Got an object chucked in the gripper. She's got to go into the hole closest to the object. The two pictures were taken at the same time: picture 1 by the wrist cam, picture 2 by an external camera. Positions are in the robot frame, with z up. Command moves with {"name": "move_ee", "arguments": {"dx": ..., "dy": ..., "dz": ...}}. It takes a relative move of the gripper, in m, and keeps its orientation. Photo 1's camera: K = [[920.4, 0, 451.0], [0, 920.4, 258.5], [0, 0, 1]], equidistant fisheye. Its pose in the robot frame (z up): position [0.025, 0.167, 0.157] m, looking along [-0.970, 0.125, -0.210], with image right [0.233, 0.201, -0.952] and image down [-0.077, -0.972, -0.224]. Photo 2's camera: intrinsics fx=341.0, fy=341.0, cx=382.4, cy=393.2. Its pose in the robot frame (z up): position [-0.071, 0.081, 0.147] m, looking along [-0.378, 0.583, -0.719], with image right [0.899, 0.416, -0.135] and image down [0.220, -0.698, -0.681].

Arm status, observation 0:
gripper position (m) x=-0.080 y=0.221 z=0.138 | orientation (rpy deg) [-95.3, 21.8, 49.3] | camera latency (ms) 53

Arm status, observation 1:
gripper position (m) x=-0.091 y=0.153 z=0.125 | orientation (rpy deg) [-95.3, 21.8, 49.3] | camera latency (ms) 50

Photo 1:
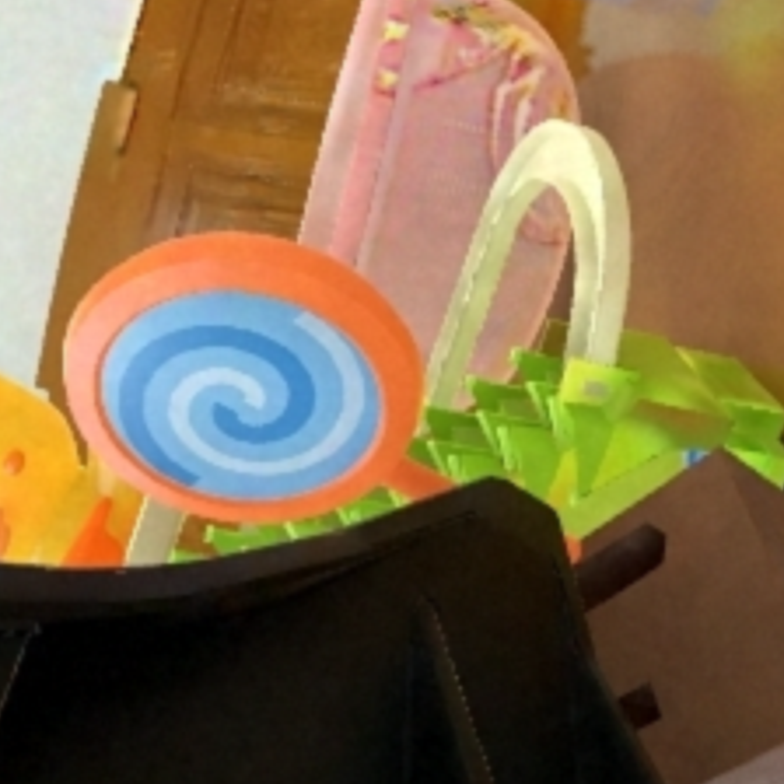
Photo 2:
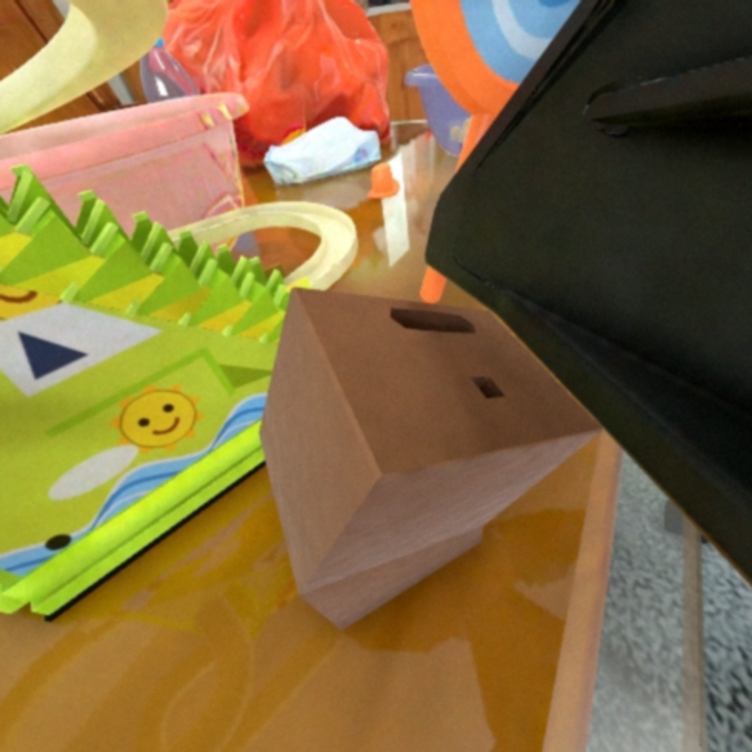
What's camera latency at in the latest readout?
50 ms
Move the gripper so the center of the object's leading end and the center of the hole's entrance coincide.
{"name": "move_ee", "arguments": {"dx": 0.003, "dy": -0.003, "dz": -0.003}}
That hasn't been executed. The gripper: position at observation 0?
x=-0.080 y=0.221 z=0.138
